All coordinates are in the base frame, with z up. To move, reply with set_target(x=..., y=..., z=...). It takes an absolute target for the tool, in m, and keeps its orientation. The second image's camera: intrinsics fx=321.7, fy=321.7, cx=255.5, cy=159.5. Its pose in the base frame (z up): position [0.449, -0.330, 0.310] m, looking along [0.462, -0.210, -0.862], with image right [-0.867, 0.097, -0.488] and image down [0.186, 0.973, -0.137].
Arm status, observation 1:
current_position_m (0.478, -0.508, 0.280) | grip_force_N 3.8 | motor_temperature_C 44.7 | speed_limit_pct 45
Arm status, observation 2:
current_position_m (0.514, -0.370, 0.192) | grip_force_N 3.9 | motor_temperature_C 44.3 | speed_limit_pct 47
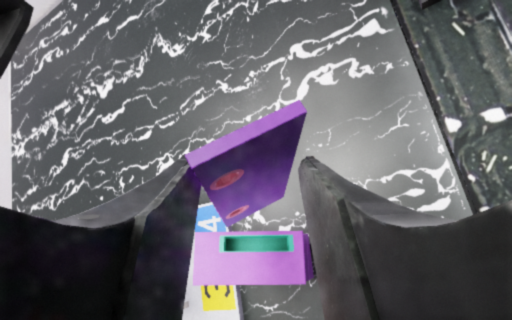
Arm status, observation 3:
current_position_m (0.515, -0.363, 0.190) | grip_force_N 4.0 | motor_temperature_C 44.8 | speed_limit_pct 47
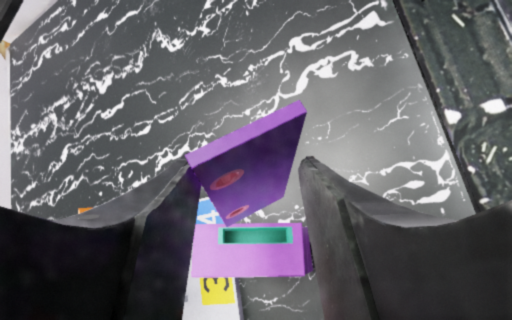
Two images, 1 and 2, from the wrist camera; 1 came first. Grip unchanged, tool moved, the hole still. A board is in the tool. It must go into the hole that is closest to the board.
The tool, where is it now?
(0.515, -0.363, 0.190)
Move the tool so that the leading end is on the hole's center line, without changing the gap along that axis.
set_target(x=0.514, y=-0.348, z=0.192)
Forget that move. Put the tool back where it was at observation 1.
set_target(x=0.478, y=-0.508, z=0.280)
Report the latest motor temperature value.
44.8 C
